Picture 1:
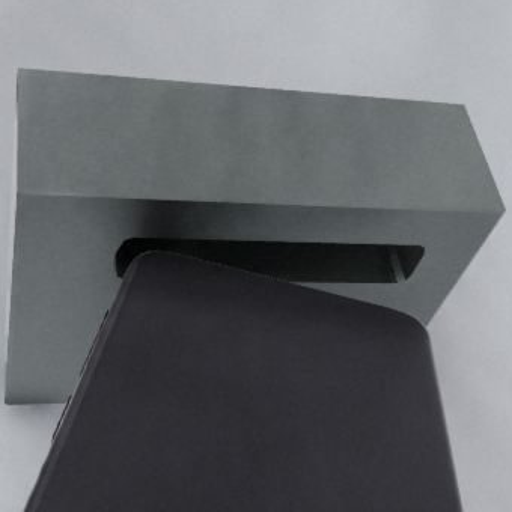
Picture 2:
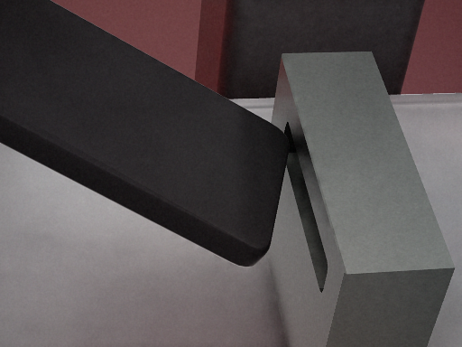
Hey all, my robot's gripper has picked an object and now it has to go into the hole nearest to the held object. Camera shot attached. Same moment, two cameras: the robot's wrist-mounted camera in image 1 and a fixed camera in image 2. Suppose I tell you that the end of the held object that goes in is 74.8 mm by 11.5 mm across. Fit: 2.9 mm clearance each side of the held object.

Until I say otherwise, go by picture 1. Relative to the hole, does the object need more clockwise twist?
No.

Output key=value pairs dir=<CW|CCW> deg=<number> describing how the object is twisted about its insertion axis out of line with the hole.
dir=CW deg=2

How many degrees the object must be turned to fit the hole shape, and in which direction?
2° counterclockwise

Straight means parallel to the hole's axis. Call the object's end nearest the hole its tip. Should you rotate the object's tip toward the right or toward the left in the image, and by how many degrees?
Toward the left, 8°

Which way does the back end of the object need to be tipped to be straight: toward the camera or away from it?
The back end needs to be tipped away from the camera.

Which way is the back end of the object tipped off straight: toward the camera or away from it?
The back end is tipped toward the camera.

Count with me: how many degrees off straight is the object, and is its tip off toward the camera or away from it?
29 degrees, away from the camera.

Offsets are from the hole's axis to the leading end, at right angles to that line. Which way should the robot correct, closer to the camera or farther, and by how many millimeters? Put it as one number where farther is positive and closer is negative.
+0.8 mm

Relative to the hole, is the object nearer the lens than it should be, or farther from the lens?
Nearer
